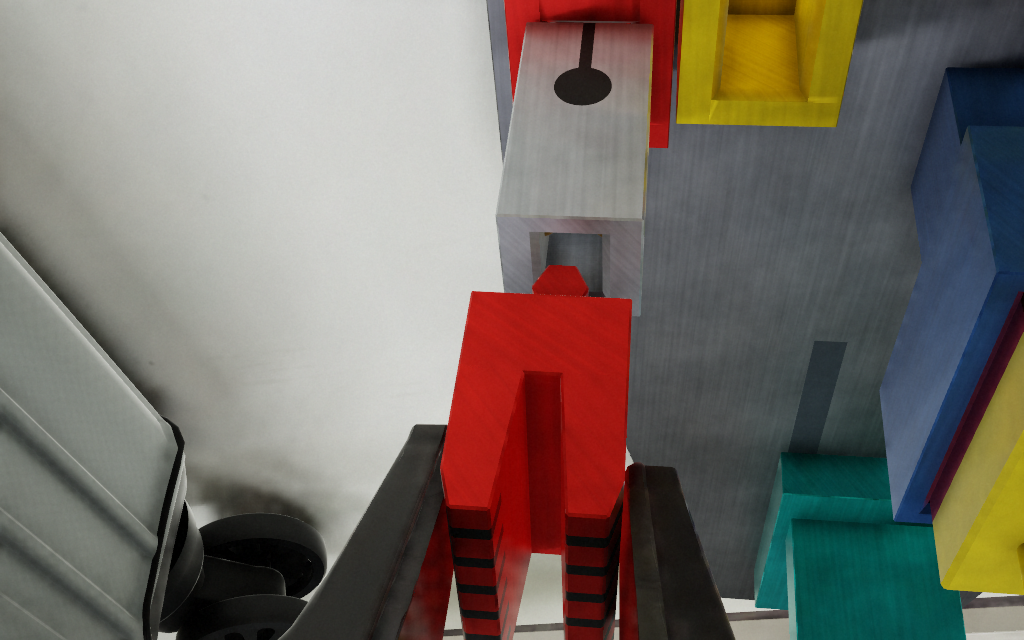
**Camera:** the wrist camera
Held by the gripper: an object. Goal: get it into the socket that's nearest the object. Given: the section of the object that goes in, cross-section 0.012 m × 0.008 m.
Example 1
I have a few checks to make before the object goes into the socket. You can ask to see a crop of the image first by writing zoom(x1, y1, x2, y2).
zoom(380, 150, 770, 540)
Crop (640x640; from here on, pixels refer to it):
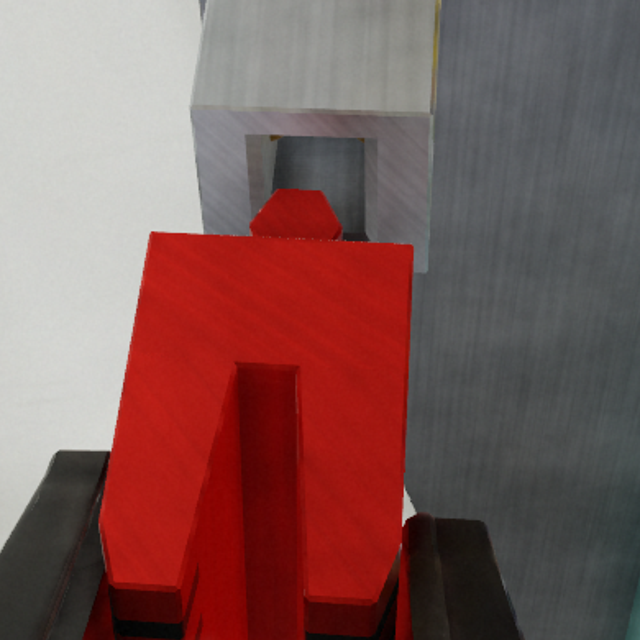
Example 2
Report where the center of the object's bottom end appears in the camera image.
(299, 234)
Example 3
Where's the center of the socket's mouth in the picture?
(313, 194)
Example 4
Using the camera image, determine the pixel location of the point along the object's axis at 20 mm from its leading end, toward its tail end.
(282, 406)
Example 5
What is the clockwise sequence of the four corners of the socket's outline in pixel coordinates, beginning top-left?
(251, 138), (371, 142), (371, 247), (259, 242)
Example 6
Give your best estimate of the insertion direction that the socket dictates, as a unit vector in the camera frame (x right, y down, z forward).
[0.11, -0.79, 0.61]
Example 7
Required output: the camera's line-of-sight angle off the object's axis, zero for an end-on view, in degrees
46°
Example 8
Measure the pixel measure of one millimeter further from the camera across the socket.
7.2
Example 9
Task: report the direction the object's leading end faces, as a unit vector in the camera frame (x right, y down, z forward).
[0.10, -0.73, 0.67]
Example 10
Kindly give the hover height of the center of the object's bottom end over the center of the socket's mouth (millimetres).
2.8 mm
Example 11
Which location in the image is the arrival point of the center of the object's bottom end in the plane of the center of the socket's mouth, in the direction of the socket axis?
(302, 210)
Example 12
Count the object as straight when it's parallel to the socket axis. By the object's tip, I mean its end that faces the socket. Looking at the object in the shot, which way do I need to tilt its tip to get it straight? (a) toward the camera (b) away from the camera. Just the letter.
a
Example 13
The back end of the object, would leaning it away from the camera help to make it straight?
Yes
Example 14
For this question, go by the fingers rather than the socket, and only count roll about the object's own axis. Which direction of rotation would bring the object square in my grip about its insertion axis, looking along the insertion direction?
Clockwise
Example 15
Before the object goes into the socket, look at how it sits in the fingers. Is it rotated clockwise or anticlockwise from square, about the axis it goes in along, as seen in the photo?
It's rotated anticlockwise from square.
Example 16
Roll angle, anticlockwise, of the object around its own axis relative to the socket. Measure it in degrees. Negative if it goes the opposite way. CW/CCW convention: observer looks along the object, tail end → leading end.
-1
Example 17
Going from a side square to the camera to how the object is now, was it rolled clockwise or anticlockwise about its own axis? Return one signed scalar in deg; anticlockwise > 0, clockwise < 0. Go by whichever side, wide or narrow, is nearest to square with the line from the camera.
+4
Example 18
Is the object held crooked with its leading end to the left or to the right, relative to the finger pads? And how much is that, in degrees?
Right, 1°
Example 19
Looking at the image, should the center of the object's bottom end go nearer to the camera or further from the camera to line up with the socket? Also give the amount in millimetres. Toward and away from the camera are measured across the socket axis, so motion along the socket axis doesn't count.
Nearer, 2.4 mm
